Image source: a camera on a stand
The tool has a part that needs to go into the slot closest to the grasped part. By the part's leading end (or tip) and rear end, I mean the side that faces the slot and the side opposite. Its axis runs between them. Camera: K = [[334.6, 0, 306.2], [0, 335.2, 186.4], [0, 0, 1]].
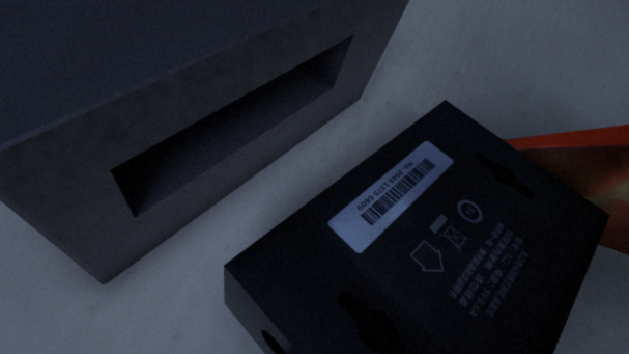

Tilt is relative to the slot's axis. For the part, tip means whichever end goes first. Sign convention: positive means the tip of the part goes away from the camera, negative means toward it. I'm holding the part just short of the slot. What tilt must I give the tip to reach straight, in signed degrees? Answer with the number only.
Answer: -6

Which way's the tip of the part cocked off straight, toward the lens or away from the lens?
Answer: Away

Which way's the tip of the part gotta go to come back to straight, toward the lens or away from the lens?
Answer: Toward

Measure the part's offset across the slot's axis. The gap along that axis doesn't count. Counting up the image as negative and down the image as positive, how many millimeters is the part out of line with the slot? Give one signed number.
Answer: -3.0 mm

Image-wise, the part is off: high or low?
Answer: High
